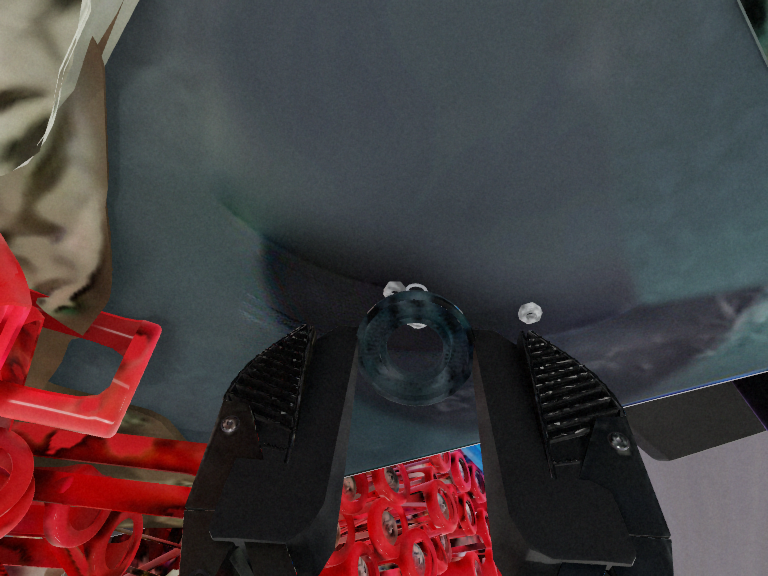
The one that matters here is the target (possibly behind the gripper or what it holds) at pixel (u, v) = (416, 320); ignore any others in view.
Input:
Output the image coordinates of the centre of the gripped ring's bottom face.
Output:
[414, 346]
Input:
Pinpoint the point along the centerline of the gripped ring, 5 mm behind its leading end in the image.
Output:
[414, 350]
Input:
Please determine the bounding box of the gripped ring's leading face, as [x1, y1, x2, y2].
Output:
[357, 290, 473, 398]
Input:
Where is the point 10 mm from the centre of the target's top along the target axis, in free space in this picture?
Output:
[416, 337]
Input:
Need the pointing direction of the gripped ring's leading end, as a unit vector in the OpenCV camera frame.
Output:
[0.09, -0.23, 0.97]
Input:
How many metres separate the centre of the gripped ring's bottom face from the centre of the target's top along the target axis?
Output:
0.015 m
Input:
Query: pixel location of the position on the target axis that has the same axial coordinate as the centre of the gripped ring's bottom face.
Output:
[415, 346]
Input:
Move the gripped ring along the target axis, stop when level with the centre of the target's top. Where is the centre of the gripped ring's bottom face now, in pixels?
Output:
[415, 320]
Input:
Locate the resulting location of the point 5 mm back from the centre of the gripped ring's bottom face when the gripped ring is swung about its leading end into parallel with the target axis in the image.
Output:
[414, 355]
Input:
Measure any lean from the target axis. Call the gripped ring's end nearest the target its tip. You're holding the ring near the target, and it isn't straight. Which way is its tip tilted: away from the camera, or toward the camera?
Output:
away
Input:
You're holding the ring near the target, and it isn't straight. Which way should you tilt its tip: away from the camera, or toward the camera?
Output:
toward
